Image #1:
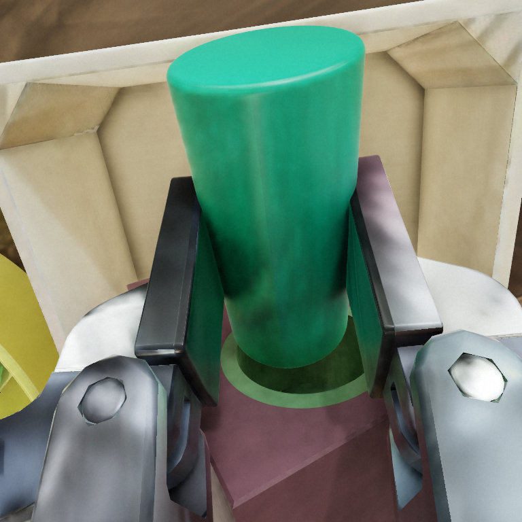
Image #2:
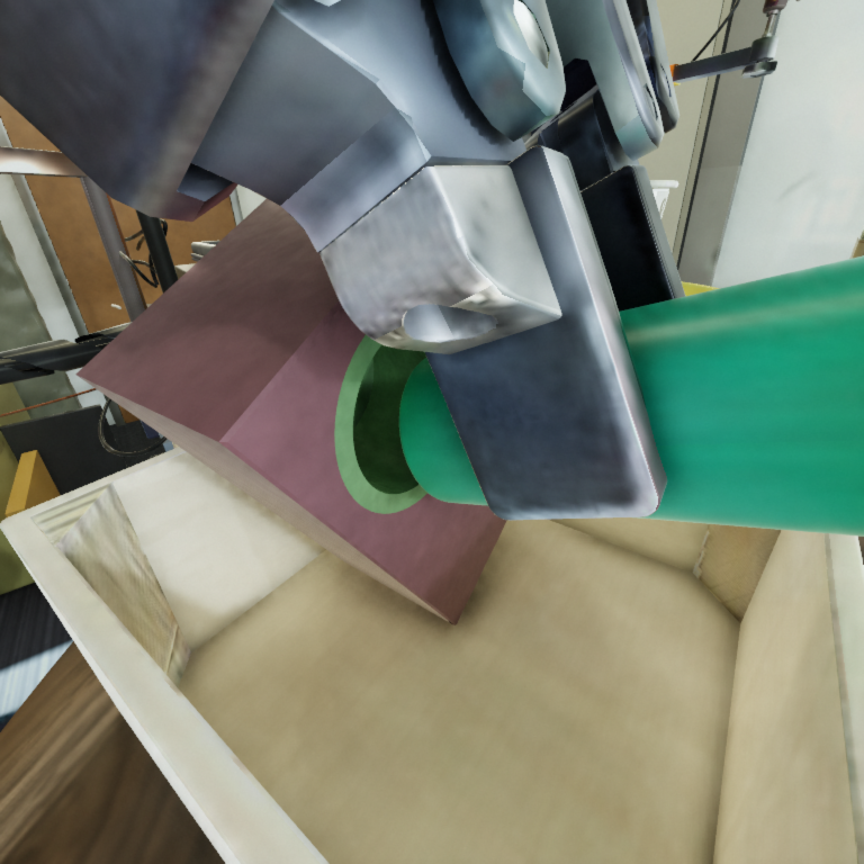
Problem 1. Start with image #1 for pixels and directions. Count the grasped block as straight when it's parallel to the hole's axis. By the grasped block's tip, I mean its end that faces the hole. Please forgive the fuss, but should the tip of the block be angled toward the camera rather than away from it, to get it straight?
Yes
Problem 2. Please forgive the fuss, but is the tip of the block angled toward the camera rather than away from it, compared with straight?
No
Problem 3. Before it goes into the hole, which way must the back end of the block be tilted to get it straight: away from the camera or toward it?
The back end must be tilted 19° away from the camera.
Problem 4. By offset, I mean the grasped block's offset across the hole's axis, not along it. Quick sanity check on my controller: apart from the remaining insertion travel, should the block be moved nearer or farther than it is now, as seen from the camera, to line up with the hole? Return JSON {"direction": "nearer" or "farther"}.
{"direction": "nearer"}
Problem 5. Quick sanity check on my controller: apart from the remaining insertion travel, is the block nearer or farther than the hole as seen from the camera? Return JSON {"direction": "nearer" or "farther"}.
{"direction": "farther"}
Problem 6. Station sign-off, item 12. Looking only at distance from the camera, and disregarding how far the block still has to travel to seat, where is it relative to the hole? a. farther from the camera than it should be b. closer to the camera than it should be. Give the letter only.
a
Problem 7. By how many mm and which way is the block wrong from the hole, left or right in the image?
3.3 mm left
